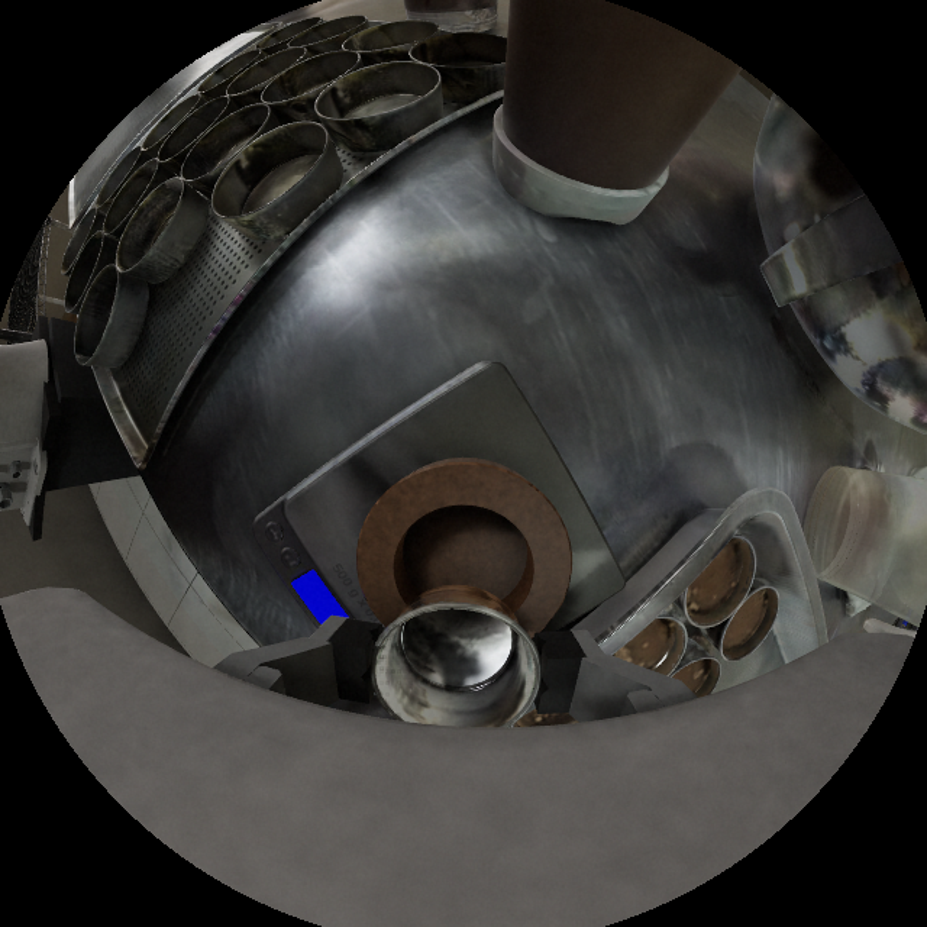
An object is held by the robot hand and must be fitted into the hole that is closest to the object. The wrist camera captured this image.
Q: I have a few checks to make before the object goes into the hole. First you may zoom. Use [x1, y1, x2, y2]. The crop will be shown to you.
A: [340, 420, 670, 750]
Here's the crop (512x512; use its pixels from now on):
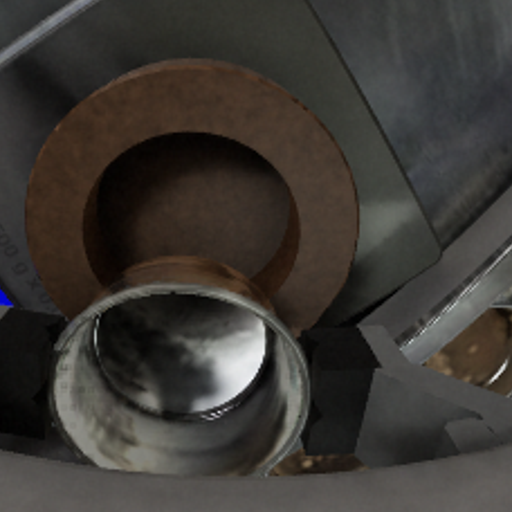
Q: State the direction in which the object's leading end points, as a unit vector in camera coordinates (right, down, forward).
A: [0.01, 0.09, 1.00]
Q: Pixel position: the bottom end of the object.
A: [181, 343]
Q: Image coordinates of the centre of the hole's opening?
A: [190, 238]
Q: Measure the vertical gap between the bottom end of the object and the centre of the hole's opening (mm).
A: 6 mm
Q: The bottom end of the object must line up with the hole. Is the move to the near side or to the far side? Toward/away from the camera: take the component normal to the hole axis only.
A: Near side
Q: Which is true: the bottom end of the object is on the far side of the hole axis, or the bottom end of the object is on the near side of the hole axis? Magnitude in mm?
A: Far side, 21 mm
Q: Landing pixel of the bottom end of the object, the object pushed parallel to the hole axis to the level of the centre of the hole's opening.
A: [182, 328]
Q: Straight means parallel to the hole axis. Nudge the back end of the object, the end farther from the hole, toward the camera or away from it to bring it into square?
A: Away from it
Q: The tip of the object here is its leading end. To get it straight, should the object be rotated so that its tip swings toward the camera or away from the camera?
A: Toward the camera
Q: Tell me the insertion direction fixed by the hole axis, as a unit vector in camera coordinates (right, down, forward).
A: [0.03, -0.09, 1.00]
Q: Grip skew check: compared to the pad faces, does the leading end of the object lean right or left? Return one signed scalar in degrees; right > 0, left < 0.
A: 0
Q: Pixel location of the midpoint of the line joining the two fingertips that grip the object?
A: [181, 355]
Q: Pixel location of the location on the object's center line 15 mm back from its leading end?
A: [179, 379]
